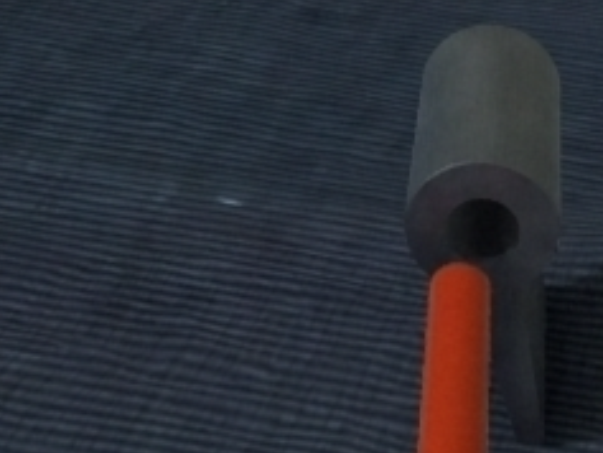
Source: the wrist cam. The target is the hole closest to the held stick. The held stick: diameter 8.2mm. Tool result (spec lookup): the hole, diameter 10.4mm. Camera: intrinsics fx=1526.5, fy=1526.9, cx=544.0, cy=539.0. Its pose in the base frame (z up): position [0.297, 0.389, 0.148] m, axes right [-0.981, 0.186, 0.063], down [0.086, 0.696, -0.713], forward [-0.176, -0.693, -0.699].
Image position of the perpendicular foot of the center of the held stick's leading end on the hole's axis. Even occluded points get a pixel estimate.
[479, 280]
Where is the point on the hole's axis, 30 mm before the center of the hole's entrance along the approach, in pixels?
[473, 367]
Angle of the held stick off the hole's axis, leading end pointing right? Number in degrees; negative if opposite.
-1
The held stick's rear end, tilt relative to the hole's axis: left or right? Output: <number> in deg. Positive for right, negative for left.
+1
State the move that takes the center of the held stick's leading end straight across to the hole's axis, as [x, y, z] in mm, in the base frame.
[-2.4, 0.5, 1.0]
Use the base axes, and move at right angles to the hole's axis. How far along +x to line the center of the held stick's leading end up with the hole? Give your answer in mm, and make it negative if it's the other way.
-2.4
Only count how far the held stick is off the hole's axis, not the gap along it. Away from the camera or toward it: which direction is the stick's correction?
Toward the camera.
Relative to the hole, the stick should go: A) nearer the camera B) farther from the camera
A
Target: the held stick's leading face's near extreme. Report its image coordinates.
[462, 261]
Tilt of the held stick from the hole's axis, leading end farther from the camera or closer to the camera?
Closer
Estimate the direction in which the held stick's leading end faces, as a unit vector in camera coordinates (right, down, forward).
[-0.01, -0.75, 0.66]
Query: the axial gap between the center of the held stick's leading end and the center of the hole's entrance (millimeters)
11.6
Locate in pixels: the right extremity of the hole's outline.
[520, 234]
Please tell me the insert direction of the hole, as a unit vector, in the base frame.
[-0.19, -0.98, 0.00]
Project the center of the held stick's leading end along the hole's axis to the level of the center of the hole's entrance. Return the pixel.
[464, 237]
